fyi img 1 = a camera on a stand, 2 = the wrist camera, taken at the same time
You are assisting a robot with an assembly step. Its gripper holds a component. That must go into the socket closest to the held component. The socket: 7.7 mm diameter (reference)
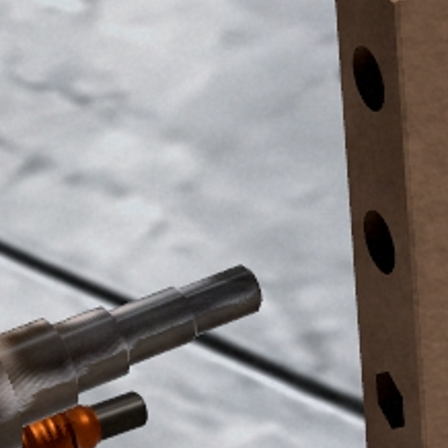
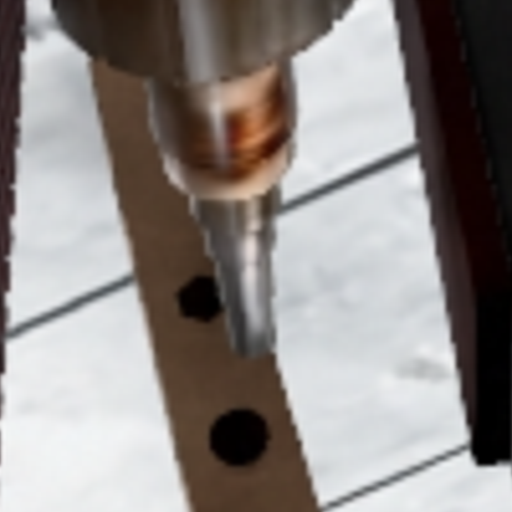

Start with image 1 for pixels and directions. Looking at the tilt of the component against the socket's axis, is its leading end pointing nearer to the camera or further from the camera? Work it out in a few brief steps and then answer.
If it were straight, the component would be seen about 68° from end-on
It's seen about 72° from end-on
Its rear end leans 72 - 68 = 4° further from the camera, so its leading end points nearer to the camera
Final answer: Nearer

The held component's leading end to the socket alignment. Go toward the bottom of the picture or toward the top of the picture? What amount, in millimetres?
Up, 0.8 mm

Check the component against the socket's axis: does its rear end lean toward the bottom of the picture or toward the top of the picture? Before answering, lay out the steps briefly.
Leading end at (253, 286)
30 mm back along its center line: (14, 379)
If it were straight, that would be at (13, 357)
The difference has a component of 21.3 px toward the bottom of the picture
At about 8.99 px/mm, that's 21.3 / 8.99 = 2.4 mm
Its rear end leans asin(2.4 / 30) = 5° that way, so its leading end points toward the top of the picture
Final answer: Down

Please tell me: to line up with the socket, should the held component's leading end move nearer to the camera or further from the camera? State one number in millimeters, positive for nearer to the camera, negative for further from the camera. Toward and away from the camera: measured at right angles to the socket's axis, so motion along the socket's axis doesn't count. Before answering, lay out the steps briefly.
Image 1: leading end at (253, 286), socket at (379, 241)
Image 2: leading end at (253, 341), socket at (239, 436)
Let g be the gap along the axis, d the offset away from image 1's camera, and s the offset downward in image 1
s ≈ 0.8 mm
In image 1 it looks 15.2 mm out along the axis: 0.92 g + 0.39 d = 15.2
In image 2 it looks 3.5 mm across the axis (right is positive): 0.82 d - 0.57 s = 3.5
Solving: g = 14.5 mm, d = 4.8 mm
Final answer: 4.8
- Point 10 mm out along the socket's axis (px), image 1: (301, 264)
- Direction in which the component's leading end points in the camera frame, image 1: [0.87, -0.34, 0.37]
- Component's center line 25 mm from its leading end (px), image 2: (235, 197)
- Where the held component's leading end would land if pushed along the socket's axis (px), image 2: (262, 406)
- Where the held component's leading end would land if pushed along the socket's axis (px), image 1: (365, 253)
